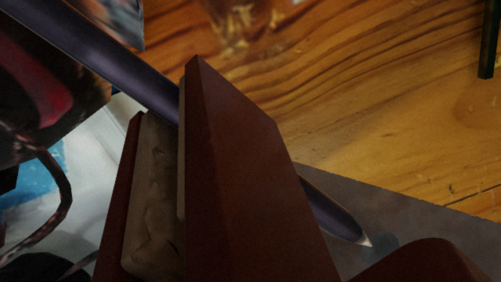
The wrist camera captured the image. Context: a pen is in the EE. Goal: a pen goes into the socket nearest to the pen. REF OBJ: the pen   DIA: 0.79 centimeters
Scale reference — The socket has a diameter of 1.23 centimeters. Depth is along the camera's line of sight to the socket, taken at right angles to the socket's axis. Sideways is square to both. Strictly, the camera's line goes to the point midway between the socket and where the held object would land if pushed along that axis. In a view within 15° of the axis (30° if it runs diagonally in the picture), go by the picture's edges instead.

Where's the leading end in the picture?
(371, 245)

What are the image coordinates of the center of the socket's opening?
(379, 250)

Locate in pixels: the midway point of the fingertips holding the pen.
(204, 124)

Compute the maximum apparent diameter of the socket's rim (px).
43

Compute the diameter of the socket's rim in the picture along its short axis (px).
35

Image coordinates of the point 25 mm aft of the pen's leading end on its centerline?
(319, 209)

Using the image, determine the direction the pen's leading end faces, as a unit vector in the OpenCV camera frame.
[0.68, 0.50, 0.54]

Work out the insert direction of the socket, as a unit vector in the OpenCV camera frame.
[0.68, 0.55, 0.48]

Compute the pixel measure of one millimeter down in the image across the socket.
3.5

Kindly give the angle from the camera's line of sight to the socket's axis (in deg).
40

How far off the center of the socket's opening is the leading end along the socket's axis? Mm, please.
2.1 mm

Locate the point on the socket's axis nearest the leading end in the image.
(375, 247)

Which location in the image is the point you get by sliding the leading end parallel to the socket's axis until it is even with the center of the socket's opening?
(375, 248)

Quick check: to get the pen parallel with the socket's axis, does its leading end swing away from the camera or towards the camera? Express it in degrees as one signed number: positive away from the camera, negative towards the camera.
-4

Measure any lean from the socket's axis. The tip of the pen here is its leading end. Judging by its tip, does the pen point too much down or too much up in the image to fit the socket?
up

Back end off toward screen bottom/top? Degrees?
Toward screen bottom, 2°

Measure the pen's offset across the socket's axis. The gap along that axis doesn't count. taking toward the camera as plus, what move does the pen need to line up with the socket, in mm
+1.8 mm

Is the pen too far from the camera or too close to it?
Too far from the camera, by 1.8 mm.
